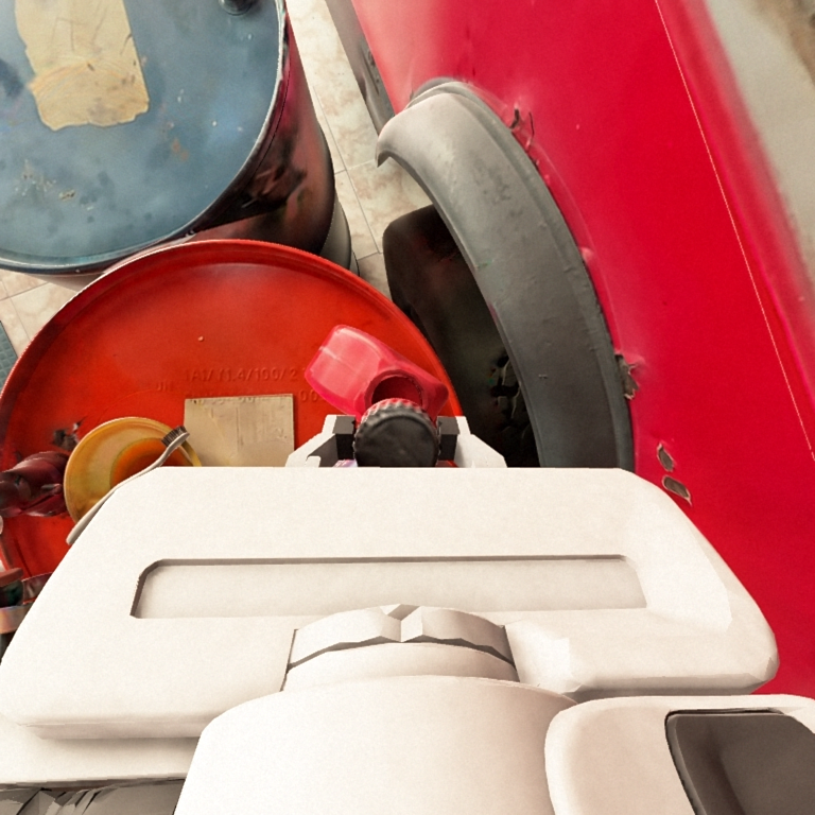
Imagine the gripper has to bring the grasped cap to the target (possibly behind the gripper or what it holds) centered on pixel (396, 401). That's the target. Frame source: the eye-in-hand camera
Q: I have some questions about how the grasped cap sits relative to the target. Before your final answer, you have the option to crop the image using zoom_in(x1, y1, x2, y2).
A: zoom_in(330, 340, 520, 530)
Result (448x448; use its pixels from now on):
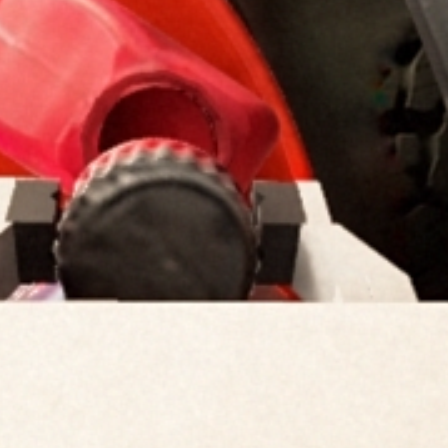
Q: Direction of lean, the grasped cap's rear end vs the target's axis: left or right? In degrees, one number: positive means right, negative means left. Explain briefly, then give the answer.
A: Leading end at (156, 233)
20 mm back along its center line: (157, 253)
If it were straight, that would be at (157, 244)
The difference has a component of 0.1 px right
At about 4.78 px/mm, that's 0.1 / 4.78 = 0.0 mm
Its rear end leans asin(0.0 / 20) = 0° that way
Final answer: 0
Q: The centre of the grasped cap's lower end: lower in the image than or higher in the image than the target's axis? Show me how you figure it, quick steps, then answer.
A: Leading end at (156, 233), target at (155, 145)
Gap along the axis ≈ 14.7 mm
Pushed straight on, it lands at (156, 226)
Its miss has a component of 80.2 px down in the image
Scale that way ≈ 3.94 px/mm
Offset = 80.2 / 3.94 = 20.4 mm
Final answer: Lower
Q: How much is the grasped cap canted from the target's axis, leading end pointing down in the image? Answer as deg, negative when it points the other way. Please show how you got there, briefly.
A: Leading end at (156, 233)
20 mm back along its center line: (157, 253)
If it were straight, that would be at (157, 244)
The difference has a component of 8.6 px down in the image
At about 4.76 px/mm, that's 8.6 / 4.76 = 1.8 mm
Its rear end leans asin(1.8 / 20) = 5° that way, so its leading end points up in the image
Final answer: -5
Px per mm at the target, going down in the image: 4.0
